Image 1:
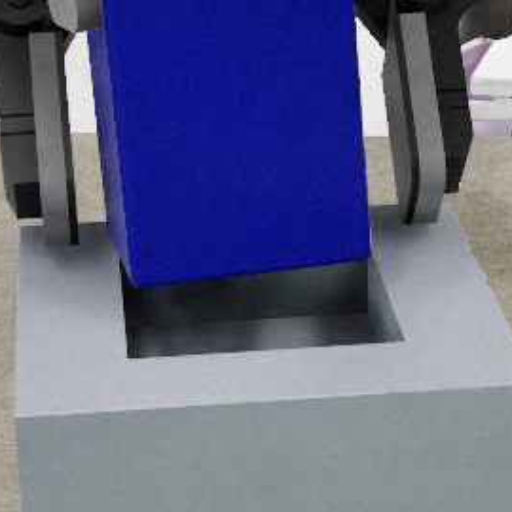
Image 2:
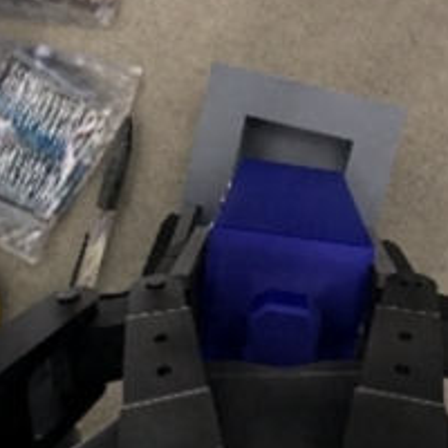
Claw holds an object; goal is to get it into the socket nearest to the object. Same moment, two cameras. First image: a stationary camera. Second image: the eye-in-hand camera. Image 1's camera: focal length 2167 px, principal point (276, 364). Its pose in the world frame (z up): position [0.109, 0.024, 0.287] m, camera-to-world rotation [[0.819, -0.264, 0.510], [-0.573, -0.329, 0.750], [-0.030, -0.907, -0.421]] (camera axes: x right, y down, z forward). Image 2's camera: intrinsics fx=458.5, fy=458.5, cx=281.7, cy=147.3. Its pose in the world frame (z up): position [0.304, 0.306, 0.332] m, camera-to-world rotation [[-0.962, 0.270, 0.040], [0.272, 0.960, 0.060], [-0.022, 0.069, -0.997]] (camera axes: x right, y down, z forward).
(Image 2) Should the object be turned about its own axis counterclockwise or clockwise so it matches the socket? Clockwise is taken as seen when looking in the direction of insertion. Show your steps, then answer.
Across its leading end, its midline runs from (234, 205) to (334, 219)
Matched to the socket, that would run from (235, 201) to (334, 224)
So it's rolled about 5° counterclockwise
=> Clockwise

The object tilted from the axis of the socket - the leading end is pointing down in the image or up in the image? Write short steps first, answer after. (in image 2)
Leading end at (284, 212)
50 mm back along its center line: (283, 264)
If it were straight, that would be at (282, 244)
The difference has a component of 20.9 px down in the image
At about 2.97 px/mm, that's 20.9 / 2.97 = 7.0 mm
Its tail end leans asin(7.0 / 50) = 8° that way, so its leading end points up in the image
=> Up

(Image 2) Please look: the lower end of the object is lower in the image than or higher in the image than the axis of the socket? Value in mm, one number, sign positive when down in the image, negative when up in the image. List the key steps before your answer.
Leading end at (284, 212), socket at (286, 181)
Gap along the axis ≈ 5.1 mm
Pushed straight in, it lands at (285, 210)
Its miss has a component of 29.1 px down in the image
Scale that way ≈ 2.21 px/mm
Offset = 29.1 / 2.21 = 13.2 mm
=> 13.2

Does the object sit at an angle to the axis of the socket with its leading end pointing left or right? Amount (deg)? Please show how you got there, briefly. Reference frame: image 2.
Leading end at (284, 212)
50 mm back along its center line: (283, 264)
If it were straight, that would be at (282, 244)
The difference has a component of 0.8 px right
At about 3.02 px/mm, that's 0.8 / 3.02 = 0.3 mm
Its tail end leans asin(0.3 / 50) = 0° that way
=> 0 deg

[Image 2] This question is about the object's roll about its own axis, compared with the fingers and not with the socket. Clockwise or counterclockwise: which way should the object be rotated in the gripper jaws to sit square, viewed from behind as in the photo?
Counterclockwise

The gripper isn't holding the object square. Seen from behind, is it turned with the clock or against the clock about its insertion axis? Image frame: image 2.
It's turned with the clock.
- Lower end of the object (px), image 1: (235, 247)
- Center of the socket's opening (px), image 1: (254, 297)
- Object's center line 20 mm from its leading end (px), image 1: (226, 144)
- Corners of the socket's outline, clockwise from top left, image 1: (117, 256), (368, 240), (406, 342), (126, 361)
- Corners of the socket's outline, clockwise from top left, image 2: (245, 114), (354, 140), (327, 247), (220, 221)
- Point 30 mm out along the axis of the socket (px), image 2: (285, 192)
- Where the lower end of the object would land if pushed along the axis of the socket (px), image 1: (236, 271)

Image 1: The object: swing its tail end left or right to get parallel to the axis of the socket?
Right

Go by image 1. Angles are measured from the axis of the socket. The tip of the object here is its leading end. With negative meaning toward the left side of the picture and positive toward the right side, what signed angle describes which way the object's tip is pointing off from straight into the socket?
+3°
